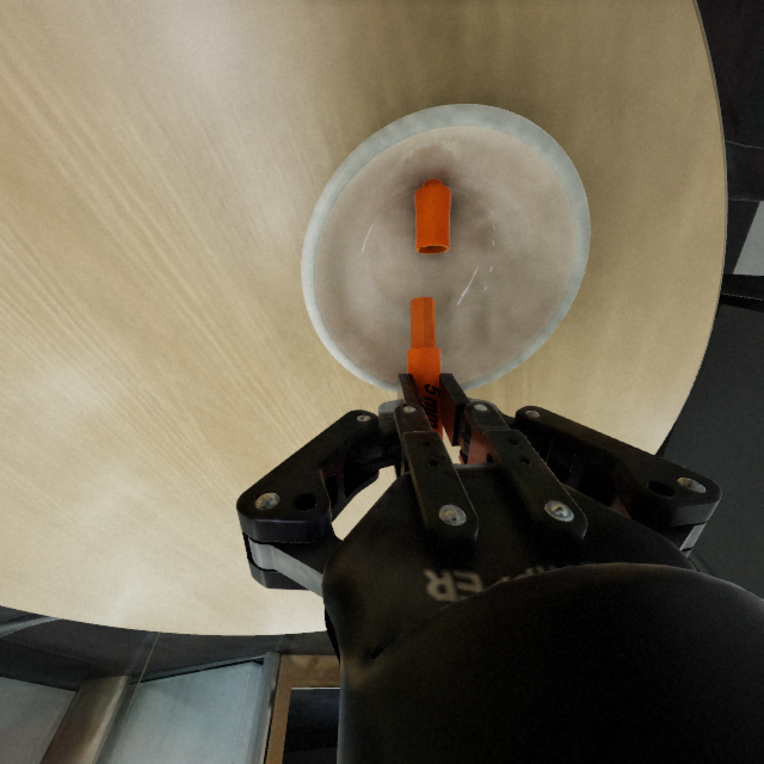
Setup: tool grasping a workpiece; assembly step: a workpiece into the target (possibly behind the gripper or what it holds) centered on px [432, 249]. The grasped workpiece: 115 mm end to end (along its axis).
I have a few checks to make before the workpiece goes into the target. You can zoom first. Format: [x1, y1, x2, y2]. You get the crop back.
[290, 220, 490, 420]
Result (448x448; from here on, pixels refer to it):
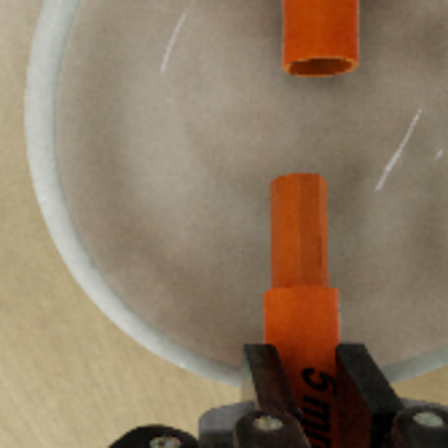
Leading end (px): (297, 181)
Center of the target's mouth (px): (320, 67)
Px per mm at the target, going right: 4.4
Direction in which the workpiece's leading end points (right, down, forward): [-0.01, -1.00, 0.07]
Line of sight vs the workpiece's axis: 72°
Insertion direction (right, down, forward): [-0.02, -0.99, -0.12]
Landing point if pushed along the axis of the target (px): (297, 71)
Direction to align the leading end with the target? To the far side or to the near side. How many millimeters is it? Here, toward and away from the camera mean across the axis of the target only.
Unclear from this view: somewhere between 7.0 mm to the near side and 3.0 mm to the far side. I'd look again from closer, or from another side.
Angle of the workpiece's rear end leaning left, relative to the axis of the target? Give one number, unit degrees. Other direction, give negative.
-1
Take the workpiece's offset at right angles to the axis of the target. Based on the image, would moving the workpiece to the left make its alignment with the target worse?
Yes
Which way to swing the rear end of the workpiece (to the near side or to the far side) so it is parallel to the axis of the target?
Far side
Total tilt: 11°
